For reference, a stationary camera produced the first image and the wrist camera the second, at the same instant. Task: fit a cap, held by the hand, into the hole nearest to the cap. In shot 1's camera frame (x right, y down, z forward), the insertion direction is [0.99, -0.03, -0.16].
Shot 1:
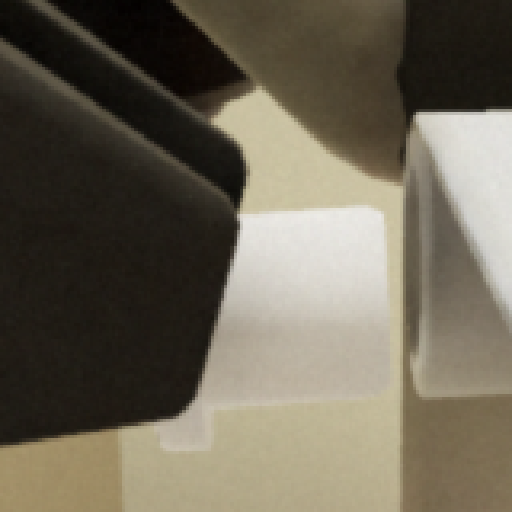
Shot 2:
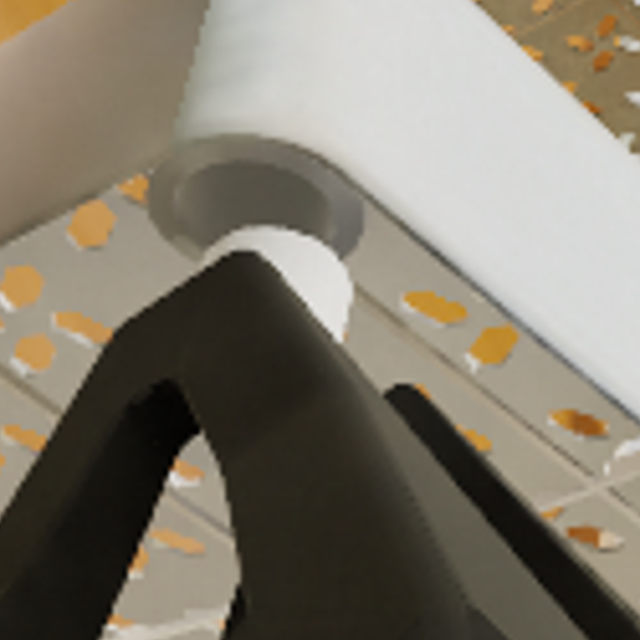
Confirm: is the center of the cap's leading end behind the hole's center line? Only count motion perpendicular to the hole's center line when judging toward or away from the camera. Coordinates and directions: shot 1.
No
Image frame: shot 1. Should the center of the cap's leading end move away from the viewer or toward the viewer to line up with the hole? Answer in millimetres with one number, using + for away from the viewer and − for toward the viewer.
4.7
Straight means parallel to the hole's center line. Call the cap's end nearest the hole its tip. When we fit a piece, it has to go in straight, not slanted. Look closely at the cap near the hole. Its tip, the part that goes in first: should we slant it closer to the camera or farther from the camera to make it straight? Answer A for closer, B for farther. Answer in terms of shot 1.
B
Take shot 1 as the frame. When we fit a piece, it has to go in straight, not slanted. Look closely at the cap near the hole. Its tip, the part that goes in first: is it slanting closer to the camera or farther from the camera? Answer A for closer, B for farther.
A
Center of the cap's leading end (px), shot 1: (387, 301)
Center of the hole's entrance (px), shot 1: (415, 264)
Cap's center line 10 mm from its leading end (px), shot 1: (239, 311)
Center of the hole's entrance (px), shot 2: (253, 215)
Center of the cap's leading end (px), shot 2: (278, 272)
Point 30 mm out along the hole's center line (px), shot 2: (189, 509)
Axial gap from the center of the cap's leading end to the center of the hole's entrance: 2.2 mm
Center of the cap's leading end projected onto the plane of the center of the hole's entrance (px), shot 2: (282, 253)
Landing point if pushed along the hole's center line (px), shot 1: (420, 299)
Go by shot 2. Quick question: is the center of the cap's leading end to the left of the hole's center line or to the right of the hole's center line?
Right
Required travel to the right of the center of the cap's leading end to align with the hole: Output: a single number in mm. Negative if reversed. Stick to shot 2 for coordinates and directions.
-3.0
